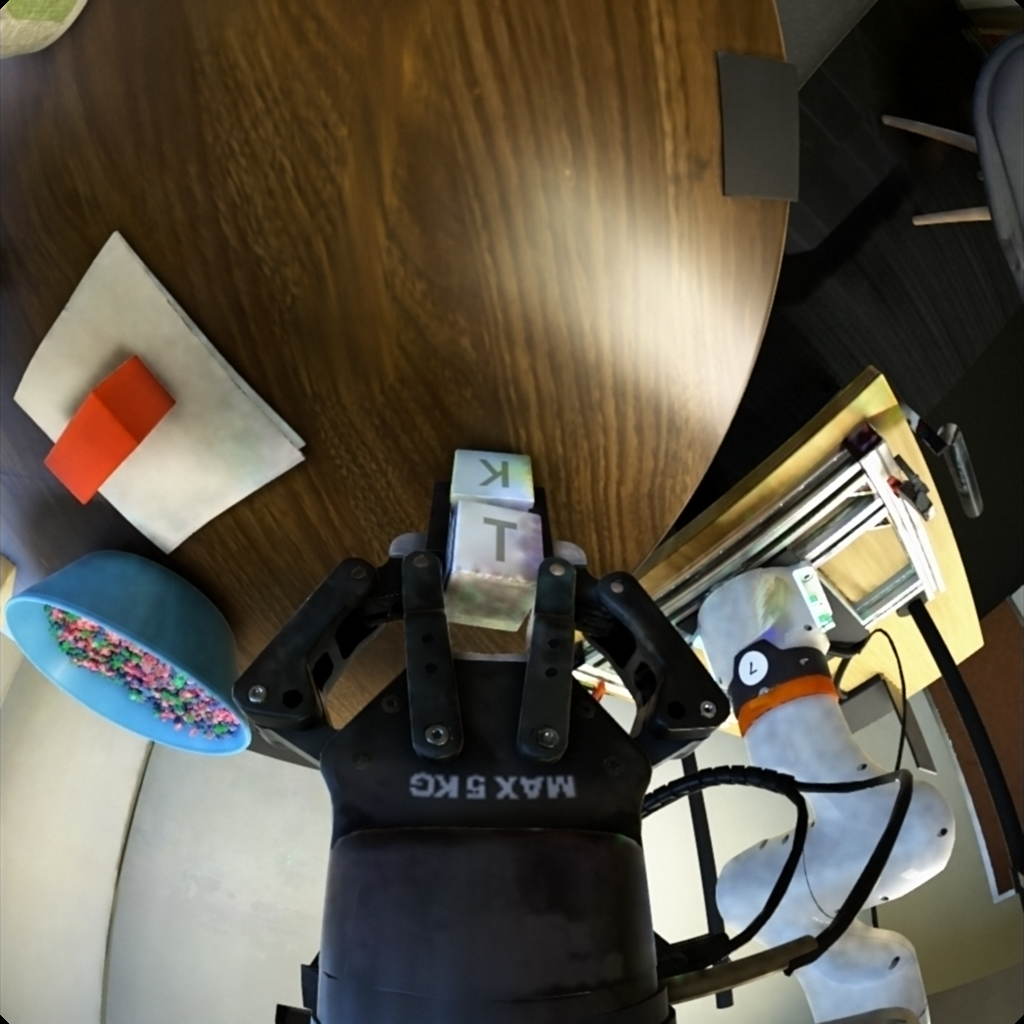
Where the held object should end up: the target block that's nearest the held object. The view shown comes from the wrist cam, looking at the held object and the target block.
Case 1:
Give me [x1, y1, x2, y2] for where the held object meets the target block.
[390, 470, 600, 680]
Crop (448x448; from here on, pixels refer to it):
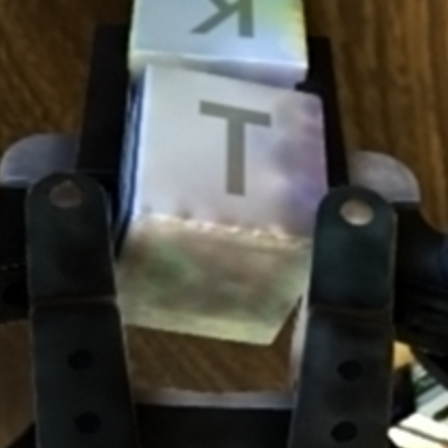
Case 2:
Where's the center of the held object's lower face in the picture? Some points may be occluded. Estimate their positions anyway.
(211, 135)
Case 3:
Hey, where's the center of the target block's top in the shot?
(211, 124)
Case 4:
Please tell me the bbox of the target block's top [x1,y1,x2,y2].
[123, 51, 309, 187]
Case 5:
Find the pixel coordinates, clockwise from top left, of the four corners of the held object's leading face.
(146, 57), (322, 94), (267, 202), (109, 172)
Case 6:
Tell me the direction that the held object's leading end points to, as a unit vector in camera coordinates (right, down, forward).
[-0.01, -0.72, 0.70]
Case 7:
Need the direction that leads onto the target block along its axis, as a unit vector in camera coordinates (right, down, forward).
[-0.02, -0.67, 0.75]
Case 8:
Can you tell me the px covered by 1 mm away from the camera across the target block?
4.2
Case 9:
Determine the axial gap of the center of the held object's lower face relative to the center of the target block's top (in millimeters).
3.0
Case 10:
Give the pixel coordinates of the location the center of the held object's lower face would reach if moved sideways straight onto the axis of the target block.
(211, 136)
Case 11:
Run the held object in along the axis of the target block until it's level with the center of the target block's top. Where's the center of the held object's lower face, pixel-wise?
(211, 123)
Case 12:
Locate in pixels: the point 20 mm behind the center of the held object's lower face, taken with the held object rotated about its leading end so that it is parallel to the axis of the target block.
(209, 224)
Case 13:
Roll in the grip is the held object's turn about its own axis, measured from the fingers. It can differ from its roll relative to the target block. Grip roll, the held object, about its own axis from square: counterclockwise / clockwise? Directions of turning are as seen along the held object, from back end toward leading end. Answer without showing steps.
Clockwise
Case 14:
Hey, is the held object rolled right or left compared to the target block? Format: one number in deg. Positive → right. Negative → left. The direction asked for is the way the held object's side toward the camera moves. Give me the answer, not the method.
10.6
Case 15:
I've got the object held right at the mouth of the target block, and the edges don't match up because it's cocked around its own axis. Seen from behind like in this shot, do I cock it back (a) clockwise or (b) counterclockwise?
b
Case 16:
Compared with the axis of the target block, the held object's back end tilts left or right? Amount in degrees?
0.1° right
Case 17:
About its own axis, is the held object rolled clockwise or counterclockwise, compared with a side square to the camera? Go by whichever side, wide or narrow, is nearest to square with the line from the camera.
Clockwise
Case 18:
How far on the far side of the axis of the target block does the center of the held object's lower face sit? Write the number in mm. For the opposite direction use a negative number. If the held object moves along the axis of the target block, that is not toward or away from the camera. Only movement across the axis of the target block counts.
-0.2
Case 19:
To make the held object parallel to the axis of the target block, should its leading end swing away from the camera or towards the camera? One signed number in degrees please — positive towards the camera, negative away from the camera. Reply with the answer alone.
-4.0
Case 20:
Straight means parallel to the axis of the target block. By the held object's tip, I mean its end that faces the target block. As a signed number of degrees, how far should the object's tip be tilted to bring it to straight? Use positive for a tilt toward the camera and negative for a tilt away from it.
-4.0°
